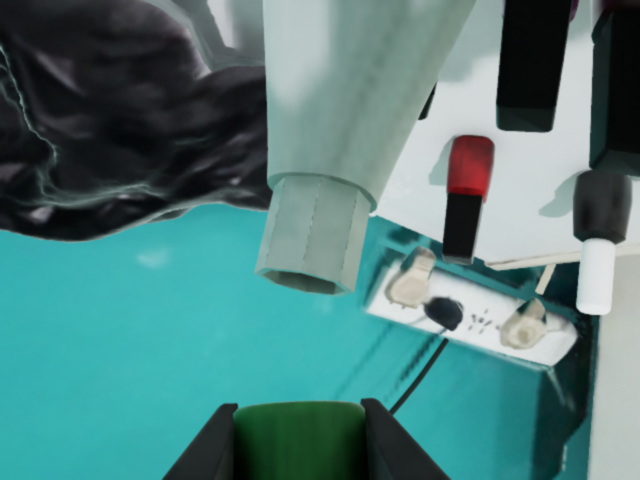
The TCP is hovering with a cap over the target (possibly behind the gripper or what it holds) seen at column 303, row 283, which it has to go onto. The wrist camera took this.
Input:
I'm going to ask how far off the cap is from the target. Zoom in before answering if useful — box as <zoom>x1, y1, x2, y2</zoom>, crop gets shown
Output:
<zoom>170, 130, 520, 480</zoom>
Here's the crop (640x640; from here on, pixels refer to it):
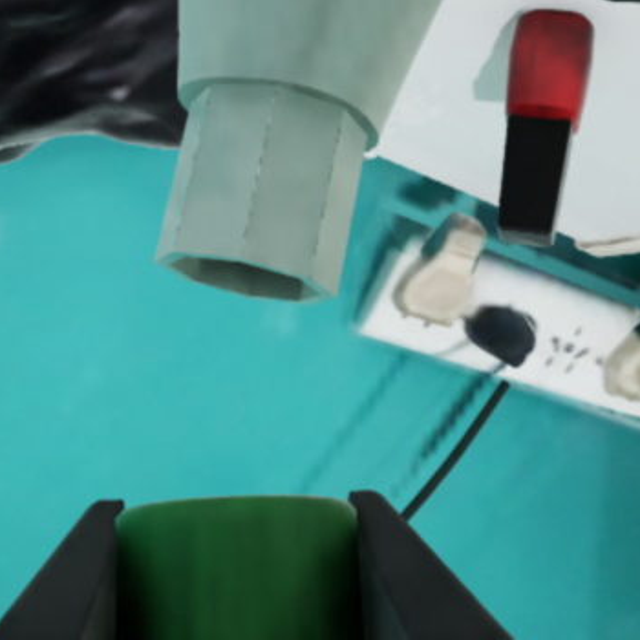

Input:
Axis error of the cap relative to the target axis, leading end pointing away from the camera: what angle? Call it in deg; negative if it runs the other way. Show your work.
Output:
If it were straight, the cap would be seen about 89° from end-on
It's seen about 85° from end-on
Its rear end leans 89 - 85 = 4° closer to the camera, so its leading end points farther from the camera
Final answer: +4

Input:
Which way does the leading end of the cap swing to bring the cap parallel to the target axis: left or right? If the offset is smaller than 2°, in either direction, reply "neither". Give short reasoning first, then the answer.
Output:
Leading end at [235, 505]
10 mm back along its center line: [238, 618]
If it were straight, that would be at [212, 615]
The difference has a component of 25.8 px right
At about 10.94 px/mm, that's 25.8 / 10.94 = 2.4 mm
Its rear end leans asin(2.4 / 10) = 14° that way, so its leading end points left
Final answer: Right

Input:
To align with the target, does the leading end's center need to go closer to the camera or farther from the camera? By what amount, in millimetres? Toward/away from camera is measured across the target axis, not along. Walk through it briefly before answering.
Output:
Leading end at [235, 505], target at [244, 279]
Gap along the axis ≈ 20.7 mm
Pushed straight on, it lands at [278, 293]
Its miss has a component of 5.9 px farther from the camera
Scale that way ≈ 2.04 px/mm
Offset = 5.9 / 2.04 = 2.9 mm
Final answer: Closer, 2.9 mm

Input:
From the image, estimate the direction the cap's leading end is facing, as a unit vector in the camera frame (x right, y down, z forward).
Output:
[-0.04, -0.94, 0.34]

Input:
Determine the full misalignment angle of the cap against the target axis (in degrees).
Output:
14°
